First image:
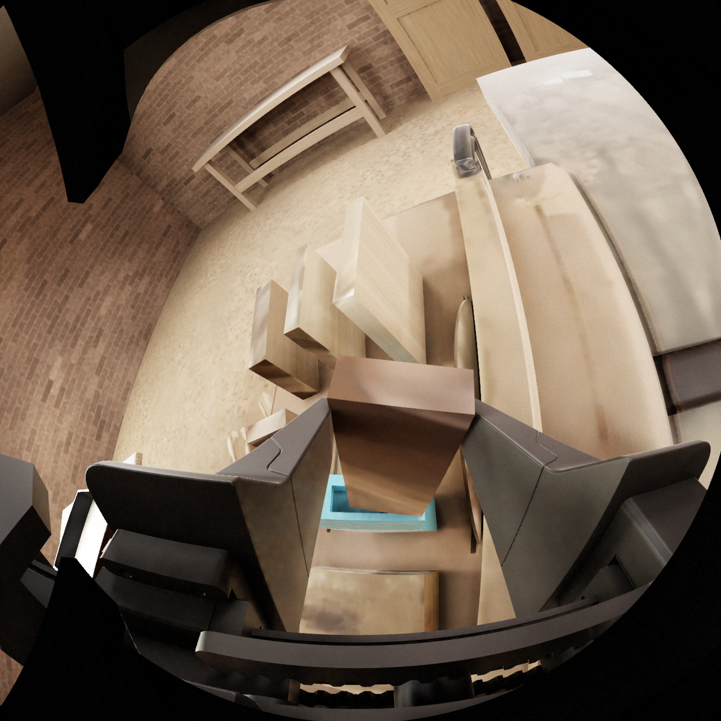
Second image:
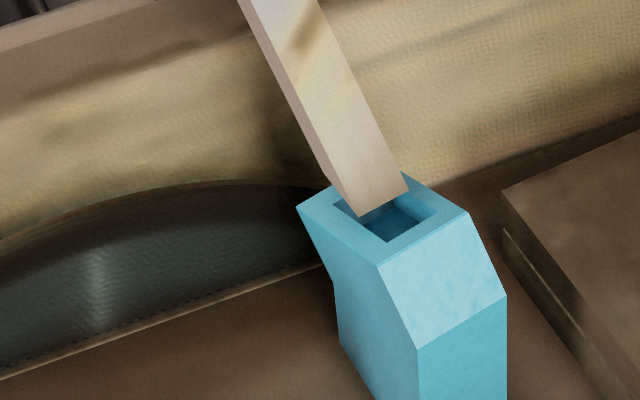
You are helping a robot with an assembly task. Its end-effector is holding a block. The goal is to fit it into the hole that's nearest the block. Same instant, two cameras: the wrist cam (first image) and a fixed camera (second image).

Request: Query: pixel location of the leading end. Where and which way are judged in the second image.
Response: (364, 181)
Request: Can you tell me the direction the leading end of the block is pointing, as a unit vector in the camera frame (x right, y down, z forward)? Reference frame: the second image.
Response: [0.42, 0.83, 0.38]
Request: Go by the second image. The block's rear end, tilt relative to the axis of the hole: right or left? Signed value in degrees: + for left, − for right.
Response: 1
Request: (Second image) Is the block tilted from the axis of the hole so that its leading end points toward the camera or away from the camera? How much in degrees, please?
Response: 0°
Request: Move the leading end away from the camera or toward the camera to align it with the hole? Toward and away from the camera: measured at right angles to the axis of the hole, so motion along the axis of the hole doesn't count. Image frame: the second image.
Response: Toward
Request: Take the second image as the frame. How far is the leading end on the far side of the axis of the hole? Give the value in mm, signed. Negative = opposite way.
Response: 12
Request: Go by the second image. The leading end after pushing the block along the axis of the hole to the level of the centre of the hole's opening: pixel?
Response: (371, 195)
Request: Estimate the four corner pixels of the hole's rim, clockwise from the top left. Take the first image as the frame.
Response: (331, 485), (402, 486), (402, 513), (329, 511)
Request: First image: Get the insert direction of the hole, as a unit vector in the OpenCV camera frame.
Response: [0.03, 0.63, 0.78]
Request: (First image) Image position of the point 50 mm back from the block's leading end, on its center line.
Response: (392, 469)
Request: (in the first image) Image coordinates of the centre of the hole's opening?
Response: (366, 499)
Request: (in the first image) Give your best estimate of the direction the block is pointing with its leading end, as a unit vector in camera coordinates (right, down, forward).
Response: [0.03, 0.63, 0.77]
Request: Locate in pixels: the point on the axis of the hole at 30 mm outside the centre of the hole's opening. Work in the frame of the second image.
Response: (340, 118)
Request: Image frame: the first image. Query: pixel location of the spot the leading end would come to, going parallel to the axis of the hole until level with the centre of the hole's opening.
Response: (387, 501)
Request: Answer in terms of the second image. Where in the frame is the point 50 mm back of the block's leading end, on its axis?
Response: (291, 31)
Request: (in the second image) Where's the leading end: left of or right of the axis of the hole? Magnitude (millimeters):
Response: Left, 2 mm
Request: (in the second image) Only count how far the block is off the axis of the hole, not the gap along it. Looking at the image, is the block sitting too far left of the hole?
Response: Yes
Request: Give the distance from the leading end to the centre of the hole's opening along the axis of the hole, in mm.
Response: 5 mm
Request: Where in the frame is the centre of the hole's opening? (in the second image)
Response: (383, 208)
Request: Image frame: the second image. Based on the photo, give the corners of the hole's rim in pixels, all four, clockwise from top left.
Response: (332, 204), (381, 175), (438, 211), (386, 243)
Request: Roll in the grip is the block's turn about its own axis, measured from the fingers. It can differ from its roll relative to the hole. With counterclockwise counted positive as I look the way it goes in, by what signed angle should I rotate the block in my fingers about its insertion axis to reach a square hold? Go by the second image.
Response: 10°
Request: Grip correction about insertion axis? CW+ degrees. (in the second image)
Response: -10°
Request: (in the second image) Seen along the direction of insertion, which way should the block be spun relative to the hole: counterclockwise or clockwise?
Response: It should be spun counterclockwise.
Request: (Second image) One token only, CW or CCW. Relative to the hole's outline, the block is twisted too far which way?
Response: CW
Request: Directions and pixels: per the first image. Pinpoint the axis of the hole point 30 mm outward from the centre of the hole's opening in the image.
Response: (365, 484)
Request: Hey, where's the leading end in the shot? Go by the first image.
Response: (387, 499)
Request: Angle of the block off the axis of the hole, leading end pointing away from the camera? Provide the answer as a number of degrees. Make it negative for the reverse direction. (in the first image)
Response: -1
